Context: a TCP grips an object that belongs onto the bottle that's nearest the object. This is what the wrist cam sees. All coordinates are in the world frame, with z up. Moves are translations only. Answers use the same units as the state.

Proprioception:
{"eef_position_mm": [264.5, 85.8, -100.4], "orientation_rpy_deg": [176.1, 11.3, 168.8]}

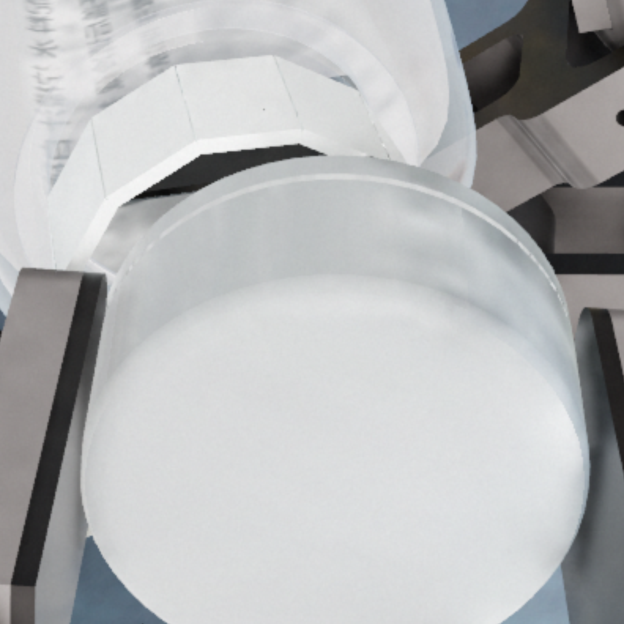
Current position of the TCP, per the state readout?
[264.5, 85.8, -100.4]
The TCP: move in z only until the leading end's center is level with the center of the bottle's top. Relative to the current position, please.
[0.0, 0.0, -5.9]
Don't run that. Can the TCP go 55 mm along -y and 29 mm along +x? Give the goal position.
[293.5, 30.8, -100.4]
